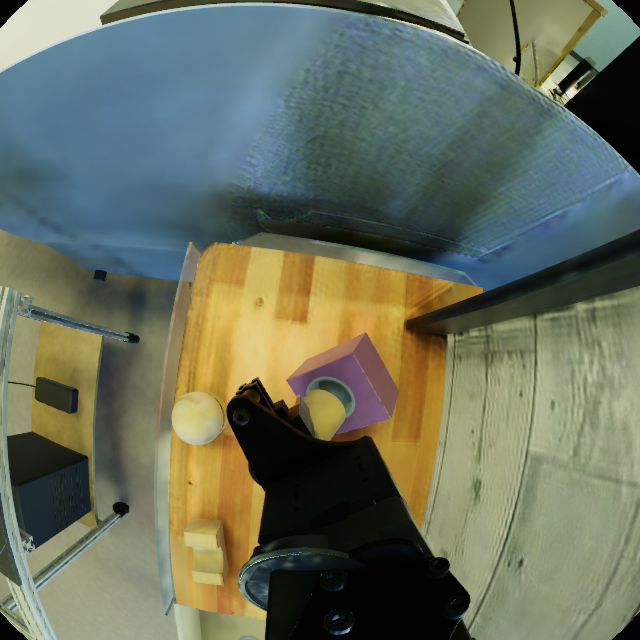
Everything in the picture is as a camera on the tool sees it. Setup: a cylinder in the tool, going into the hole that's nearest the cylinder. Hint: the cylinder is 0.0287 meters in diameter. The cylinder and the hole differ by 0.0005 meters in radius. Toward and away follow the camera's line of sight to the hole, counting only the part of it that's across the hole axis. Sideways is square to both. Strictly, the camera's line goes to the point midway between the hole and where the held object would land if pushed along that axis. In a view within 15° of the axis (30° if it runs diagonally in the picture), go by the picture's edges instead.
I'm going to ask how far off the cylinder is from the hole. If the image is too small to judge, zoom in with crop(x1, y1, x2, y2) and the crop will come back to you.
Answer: crop(290, 350, 390, 450)
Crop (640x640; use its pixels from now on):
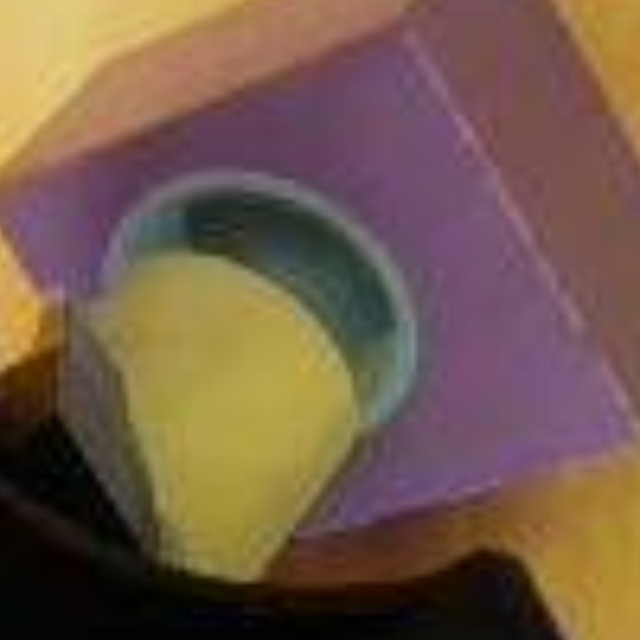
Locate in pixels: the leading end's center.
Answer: (226, 370)
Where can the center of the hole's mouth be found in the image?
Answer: (256, 315)
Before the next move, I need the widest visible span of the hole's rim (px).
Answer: 292
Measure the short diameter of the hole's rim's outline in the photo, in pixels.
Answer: 226
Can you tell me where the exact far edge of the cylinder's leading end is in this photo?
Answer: (178, 445)
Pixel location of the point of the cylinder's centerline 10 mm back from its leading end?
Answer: (176, 432)
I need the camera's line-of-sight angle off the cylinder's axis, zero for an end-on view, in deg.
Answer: 49.6
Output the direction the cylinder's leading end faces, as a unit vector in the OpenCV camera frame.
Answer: [0.49, -0.38, 0.78]
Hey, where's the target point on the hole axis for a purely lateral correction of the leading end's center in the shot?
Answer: (232, 353)
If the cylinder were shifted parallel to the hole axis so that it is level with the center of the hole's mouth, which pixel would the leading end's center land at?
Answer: (250, 332)
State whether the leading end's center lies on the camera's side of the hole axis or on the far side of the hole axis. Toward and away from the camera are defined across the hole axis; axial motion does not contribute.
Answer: Far side
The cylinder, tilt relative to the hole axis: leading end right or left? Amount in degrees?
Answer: 4.6° right
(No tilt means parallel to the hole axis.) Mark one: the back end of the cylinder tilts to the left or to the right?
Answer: left
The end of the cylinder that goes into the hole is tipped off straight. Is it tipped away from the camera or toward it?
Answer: toward
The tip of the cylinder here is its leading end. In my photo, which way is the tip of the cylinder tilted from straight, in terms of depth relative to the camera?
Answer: Toward the camera
